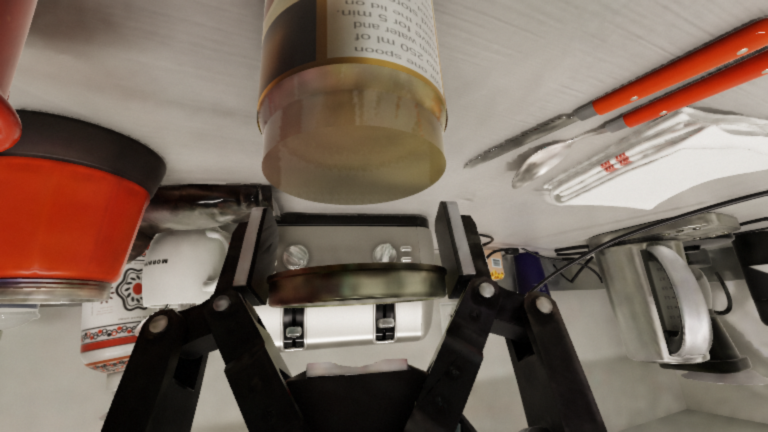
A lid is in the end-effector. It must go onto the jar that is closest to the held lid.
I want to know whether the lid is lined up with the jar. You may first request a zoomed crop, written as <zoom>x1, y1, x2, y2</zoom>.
<zoom>180, 40, 520, 380</zoom>
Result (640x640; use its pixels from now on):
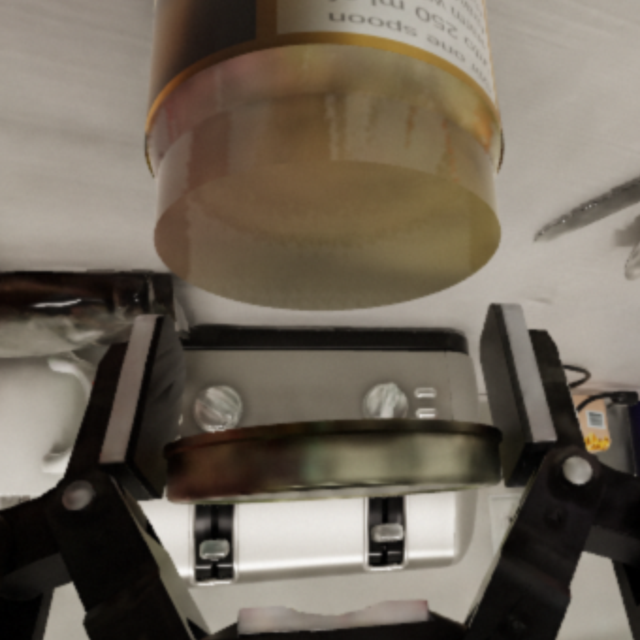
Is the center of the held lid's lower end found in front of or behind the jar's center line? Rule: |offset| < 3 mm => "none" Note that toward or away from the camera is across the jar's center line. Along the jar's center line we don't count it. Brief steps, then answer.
Leading end at [336, 443], jar at [332, 255]
Gap along the axis ≈ 34.0 mm
Pushed straight on, it lands at [332, 304]
Its miss has a component of 48.9 px away from the viewer
Scale that way ≈ 1.68 px/mm
Offset = 48.9 / 1.68 = 29.1 mm
Answer: Behind
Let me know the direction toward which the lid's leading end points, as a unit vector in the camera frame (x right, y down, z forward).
[-0.06, -0.96, 0.29]
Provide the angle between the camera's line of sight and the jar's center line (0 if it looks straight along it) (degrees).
65
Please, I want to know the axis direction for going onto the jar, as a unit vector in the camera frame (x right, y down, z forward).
[-0.06, -0.95, 0.30]
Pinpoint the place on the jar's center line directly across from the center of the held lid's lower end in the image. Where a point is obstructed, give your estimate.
[337, 424]
